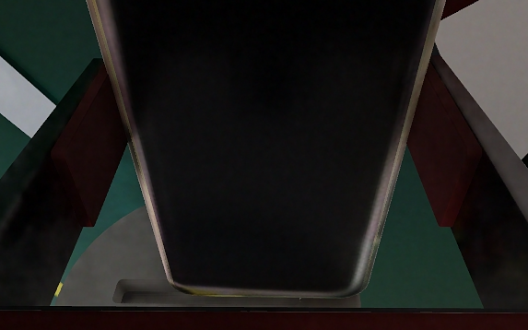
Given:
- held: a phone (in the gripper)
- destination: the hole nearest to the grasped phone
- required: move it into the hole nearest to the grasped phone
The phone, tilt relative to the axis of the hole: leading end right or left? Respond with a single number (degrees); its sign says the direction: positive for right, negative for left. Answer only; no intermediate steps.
-1
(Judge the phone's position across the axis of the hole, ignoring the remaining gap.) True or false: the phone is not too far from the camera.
True
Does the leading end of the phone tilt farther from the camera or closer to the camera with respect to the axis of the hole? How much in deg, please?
Farther, 1 deg
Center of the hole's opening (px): x=206, y=291
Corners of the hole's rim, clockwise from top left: x=118, y=279, x=300, y=280, x=301, y=305, x=110, y=303
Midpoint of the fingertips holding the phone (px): x=265, y=97
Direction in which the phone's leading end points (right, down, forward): [0.02, 0.72, 0.70]
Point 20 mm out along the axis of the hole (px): x=200, y=266
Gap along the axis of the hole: 6.4 mm
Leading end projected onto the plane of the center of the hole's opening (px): x=268, y=296
